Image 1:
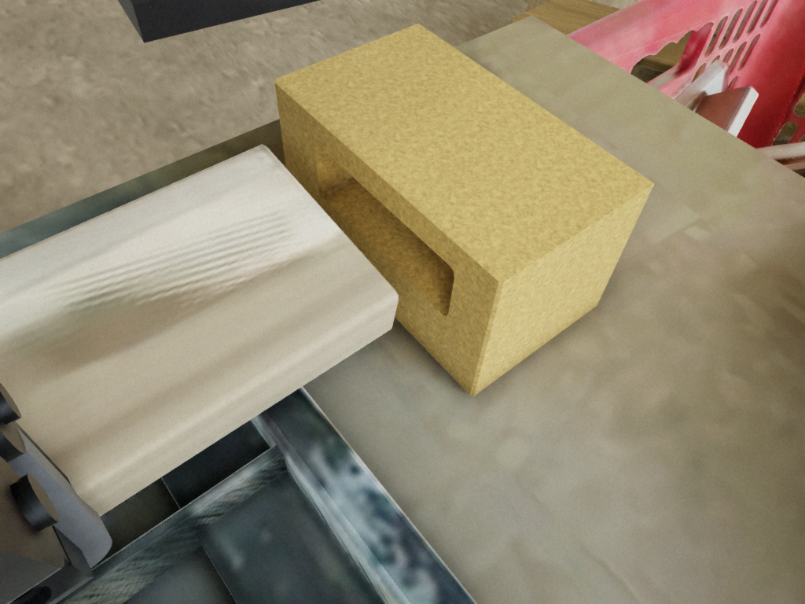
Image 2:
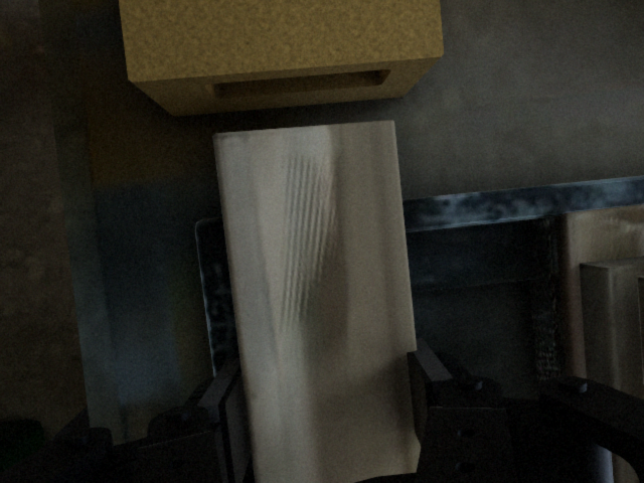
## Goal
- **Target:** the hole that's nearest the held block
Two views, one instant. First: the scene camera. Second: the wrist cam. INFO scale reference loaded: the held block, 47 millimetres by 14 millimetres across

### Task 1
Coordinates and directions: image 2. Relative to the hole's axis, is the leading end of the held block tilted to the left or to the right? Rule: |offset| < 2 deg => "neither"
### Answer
neither
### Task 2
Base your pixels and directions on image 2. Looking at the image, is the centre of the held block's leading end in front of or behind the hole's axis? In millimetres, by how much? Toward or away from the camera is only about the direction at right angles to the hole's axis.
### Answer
6.1 mm in front
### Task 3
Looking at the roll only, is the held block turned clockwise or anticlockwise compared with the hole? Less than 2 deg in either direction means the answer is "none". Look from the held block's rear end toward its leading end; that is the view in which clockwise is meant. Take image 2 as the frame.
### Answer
clockwise
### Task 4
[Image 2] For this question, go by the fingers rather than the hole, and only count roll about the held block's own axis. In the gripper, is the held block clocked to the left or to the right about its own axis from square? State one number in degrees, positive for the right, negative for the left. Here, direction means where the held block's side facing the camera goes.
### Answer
10.9
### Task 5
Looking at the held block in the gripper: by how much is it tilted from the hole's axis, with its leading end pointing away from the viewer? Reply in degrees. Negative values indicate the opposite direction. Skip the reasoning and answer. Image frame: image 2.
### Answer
0.2
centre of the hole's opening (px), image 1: [378, 227]
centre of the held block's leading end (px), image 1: [326, 234]
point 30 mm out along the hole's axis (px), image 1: [263, 290]
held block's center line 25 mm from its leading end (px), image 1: [220, 291]
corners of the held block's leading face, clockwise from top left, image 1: [262, 140], [401, 294], [392, 331], [266, 185]
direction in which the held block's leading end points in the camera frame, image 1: [0.77, -0.48, 0.42]
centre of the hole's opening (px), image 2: [298, 84]
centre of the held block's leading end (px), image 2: [303, 131]
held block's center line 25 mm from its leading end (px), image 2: [313, 224]
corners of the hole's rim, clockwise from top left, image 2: [203, 84], [392, 68], [381, 85], [214, 99]
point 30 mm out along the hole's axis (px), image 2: [309, 193]
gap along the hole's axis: 13.6 mm
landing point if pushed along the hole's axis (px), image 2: [298, 78]
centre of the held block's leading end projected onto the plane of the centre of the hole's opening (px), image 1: [378, 207]
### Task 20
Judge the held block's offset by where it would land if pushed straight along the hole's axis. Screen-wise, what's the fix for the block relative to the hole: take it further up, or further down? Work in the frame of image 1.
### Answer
Take it further down on the screen.
